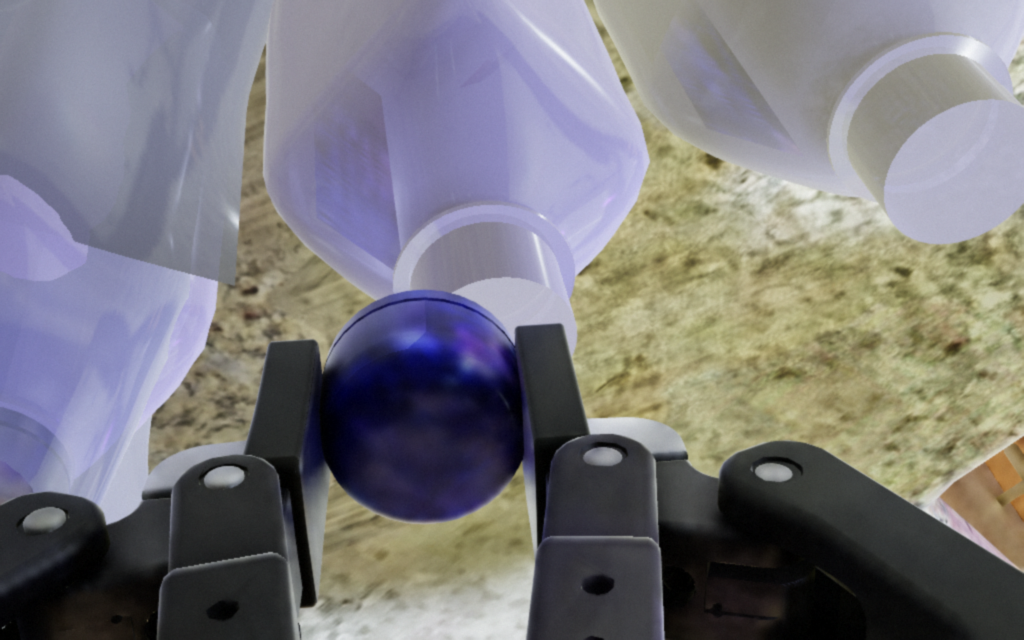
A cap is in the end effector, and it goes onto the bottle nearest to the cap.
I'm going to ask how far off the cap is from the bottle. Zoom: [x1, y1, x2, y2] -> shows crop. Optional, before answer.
[250, 160, 730, 640]
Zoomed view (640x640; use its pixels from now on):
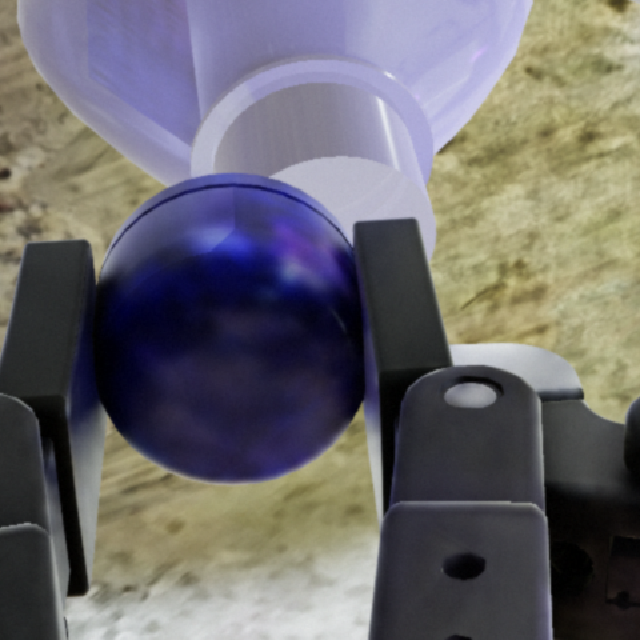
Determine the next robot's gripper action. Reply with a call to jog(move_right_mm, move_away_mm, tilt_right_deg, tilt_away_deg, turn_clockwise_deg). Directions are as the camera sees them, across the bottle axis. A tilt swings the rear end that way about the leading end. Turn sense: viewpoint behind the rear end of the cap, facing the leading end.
jog(12.5, 2.3, 2, 14, 0)
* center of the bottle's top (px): (330, 244)
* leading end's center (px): (232, 295)
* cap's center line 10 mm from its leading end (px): (232, 335)
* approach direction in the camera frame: [-0.14, -0.60, 0.79]
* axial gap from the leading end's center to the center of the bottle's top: 9 mm
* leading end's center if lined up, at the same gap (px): (340, 292)
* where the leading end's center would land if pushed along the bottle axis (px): (226, 247)
